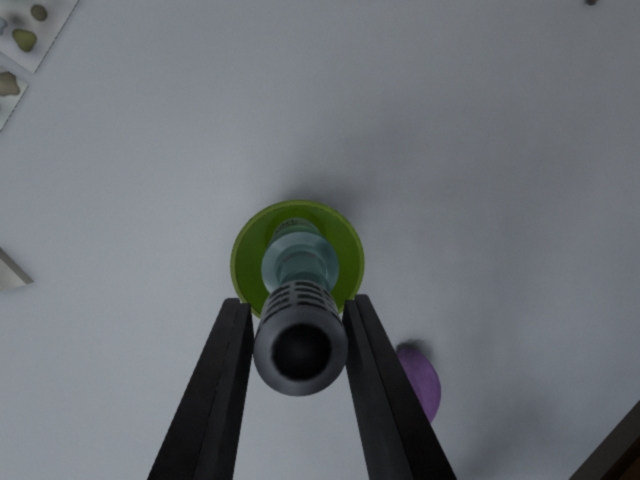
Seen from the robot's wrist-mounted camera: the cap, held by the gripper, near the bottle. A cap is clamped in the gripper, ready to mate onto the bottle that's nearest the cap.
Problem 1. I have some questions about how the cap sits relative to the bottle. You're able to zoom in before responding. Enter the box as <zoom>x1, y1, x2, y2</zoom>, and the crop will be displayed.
<zoom>220, 220, 400, 400</zoom>
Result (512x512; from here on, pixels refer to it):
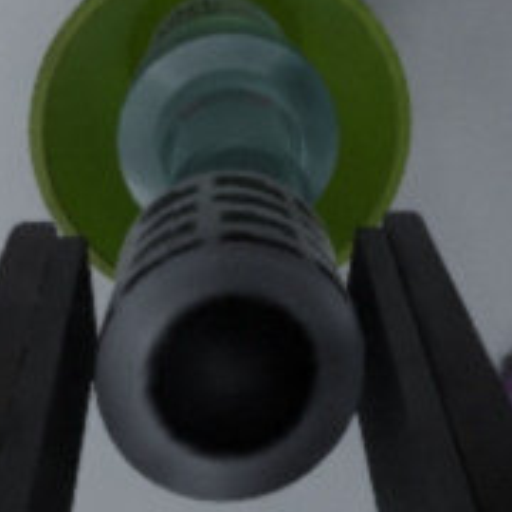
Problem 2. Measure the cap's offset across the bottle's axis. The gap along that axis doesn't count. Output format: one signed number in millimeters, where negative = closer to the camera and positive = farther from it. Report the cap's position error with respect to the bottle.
5.7
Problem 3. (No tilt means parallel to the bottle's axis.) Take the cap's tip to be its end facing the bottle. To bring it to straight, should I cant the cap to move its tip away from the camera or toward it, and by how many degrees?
Tip toward the camera, 6°
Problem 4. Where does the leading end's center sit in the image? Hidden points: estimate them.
[227, 276]
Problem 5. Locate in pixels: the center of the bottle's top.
[240, 207]
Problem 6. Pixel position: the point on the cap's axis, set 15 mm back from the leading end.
[230, 333]
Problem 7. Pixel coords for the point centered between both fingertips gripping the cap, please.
[223, 284]
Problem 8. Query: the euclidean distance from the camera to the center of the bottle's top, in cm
9.2 cm
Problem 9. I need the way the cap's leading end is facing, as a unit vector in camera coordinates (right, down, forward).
[-0.11, -0.06, 0.99]
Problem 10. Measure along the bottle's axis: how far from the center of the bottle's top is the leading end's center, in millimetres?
7.5 mm
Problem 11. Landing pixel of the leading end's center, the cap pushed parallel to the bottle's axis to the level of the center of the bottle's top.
[225, 249]
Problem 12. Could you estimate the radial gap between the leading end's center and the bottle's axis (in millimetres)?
6.3
